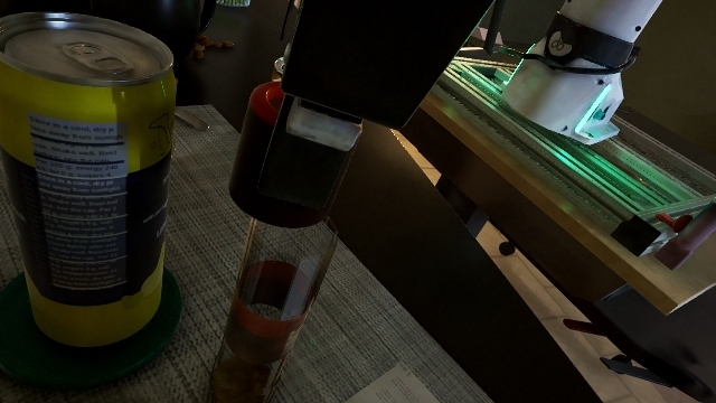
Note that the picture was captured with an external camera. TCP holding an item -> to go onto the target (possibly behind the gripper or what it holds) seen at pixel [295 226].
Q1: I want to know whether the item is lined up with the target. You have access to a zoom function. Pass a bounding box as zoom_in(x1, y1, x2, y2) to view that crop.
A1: zoom_in(190, 100, 430, 340)
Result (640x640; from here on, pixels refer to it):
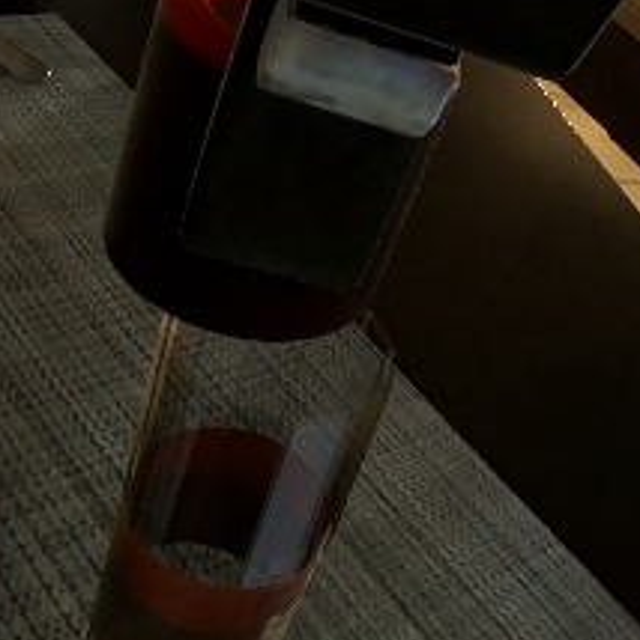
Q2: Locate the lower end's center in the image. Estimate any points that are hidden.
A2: [243, 251]
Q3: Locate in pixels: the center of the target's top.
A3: [282, 338]
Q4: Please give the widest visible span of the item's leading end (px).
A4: 279 px
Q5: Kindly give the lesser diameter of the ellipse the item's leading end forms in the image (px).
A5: 161 px
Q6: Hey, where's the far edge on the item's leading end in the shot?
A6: [266, 181]
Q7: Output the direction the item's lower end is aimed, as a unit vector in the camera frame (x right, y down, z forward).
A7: [-0.33, 0.76, 0.56]
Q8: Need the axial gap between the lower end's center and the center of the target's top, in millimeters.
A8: 5.2 mm
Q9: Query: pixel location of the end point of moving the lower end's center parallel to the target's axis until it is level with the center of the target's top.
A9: [236, 279]
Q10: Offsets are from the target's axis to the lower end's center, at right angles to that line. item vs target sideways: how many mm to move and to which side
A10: 8.5 mm, right
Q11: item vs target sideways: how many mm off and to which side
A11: 8.5 mm, left
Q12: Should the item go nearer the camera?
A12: Yes
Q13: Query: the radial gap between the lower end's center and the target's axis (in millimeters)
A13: 13.2 mm
